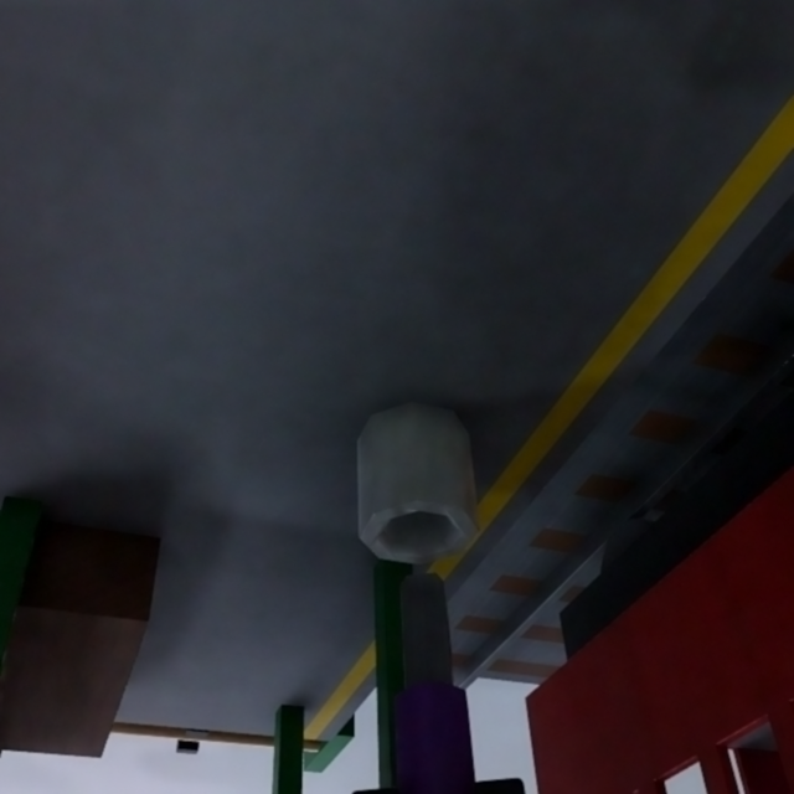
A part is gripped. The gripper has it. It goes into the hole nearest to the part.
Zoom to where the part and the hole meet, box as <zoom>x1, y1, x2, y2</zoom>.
<zoom>290, 490, 570, 770</zoom>
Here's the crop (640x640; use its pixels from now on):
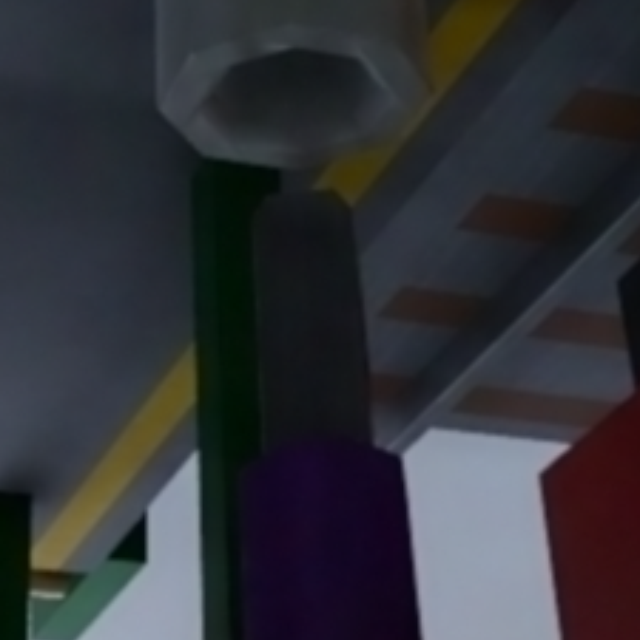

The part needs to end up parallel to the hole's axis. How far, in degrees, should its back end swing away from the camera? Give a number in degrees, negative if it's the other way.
7

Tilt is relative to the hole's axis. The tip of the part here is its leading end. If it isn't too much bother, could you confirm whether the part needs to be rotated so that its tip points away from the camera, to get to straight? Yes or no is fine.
No

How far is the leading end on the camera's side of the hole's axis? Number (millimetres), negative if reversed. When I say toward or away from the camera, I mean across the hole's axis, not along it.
0.7

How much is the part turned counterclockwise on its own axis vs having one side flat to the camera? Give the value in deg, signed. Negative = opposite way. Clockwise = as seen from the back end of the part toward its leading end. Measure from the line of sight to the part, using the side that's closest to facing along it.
4

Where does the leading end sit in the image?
[304, 209]

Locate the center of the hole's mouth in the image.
[296, 102]

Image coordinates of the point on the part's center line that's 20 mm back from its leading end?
[320, 429]

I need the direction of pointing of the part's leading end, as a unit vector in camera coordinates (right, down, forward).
[-0.04, -0.68, 0.73]

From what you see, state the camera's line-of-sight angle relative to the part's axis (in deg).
54

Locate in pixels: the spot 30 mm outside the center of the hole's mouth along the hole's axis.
[317, 439]

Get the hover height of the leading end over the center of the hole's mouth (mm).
10.7

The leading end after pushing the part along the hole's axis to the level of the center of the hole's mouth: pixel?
[297, 97]

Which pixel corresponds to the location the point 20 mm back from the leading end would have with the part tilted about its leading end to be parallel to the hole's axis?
[320, 444]
